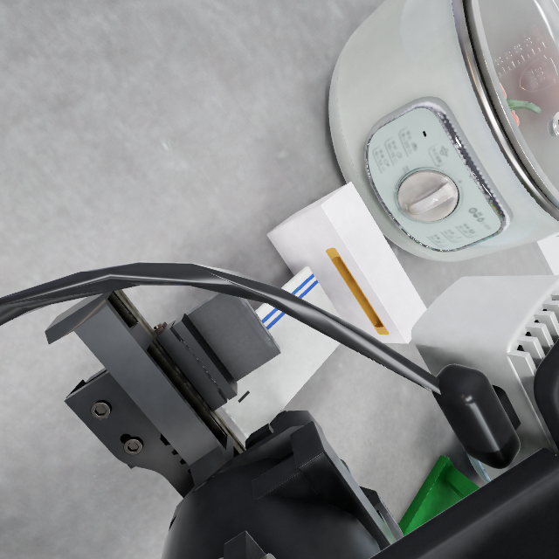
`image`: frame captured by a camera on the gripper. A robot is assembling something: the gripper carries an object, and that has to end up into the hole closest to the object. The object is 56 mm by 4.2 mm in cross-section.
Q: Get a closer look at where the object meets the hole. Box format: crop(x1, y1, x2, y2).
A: crop(170, 190, 430, 450)
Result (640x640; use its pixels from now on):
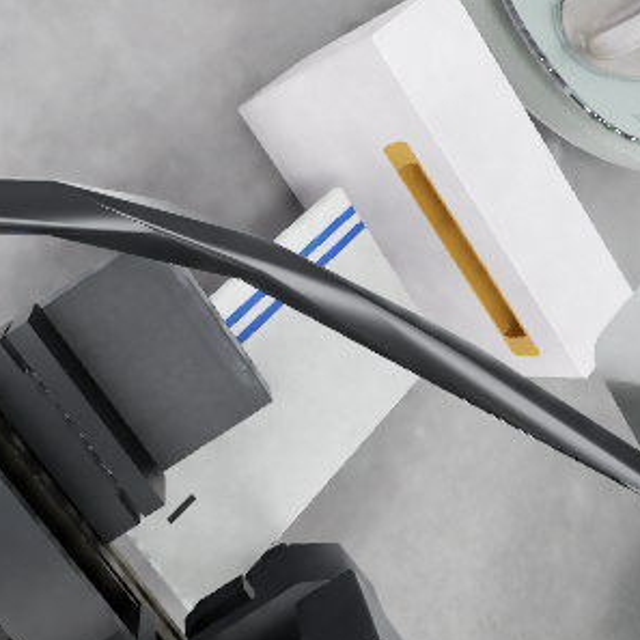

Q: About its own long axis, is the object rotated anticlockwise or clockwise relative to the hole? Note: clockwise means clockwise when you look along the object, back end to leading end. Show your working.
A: Across its leading end, its midline runs from [338, 189] to [439, 347]
Matched to the hole, that would run from [336, 189] to [441, 347]
So it's rolled about 2° clockwise
Answer: clockwise

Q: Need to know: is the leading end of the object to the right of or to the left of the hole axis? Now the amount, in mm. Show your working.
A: Leading end at [390, 270], hole at [462, 253]
Gap along the axis ≈ 17.8 mm
Pushed straight in, it lands at [427, 232]
Its miss has a component of 39.9 px to the left
Scale that way ≈ 3.6 px/mm
Offset = 39.9 / 3.6 = 11.1 mm
Answer: left, 11.1 mm

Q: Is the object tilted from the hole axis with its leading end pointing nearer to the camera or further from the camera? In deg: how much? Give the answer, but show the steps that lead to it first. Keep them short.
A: If it were straight, the object would be seen about 57° from end-on
It's seen about 58° from end-on
Its back end leans 58 - 57 = 1° further from the camera, so its leading end points nearer to the camera
Answer: nearer, 1 degree

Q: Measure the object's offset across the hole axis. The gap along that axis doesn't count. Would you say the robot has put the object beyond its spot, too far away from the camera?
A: Yes

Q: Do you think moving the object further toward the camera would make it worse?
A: No

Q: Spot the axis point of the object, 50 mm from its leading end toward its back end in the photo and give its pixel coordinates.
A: [268, 393]

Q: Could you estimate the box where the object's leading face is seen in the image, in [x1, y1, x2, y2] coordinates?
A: [334, 187, 444, 347]

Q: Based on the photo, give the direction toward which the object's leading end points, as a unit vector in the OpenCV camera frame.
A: [0.67, -0.58, 0.47]

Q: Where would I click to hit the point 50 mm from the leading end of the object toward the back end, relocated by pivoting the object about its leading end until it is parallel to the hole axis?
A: [269, 392]
